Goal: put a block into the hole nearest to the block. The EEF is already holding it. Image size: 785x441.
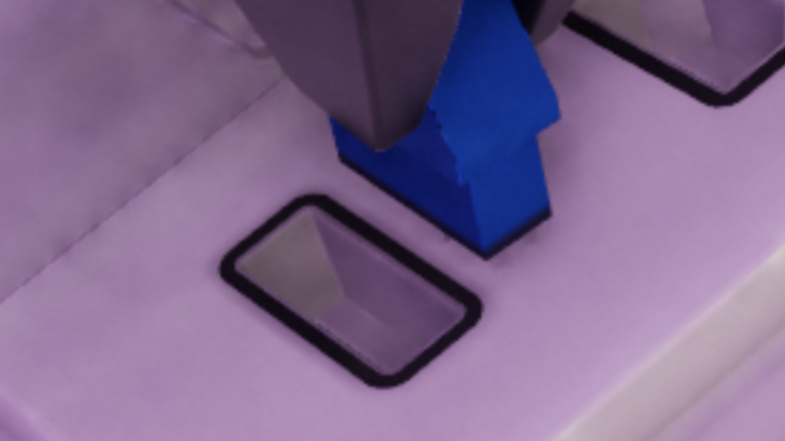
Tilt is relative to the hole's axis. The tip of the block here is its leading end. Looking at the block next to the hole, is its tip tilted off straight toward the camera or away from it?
Its tip is tilted off toward the camera.
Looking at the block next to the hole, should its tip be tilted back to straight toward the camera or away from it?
Its tip should be tilted back away from the camera.
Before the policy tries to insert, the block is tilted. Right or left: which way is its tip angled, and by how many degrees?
Left, 6 degrees
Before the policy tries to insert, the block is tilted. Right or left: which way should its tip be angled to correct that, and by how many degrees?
Right, 6 degrees
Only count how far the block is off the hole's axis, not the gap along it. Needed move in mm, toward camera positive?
3.4 mm
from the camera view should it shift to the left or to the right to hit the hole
to the left
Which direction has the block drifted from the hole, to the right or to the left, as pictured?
It has drifted to the right.
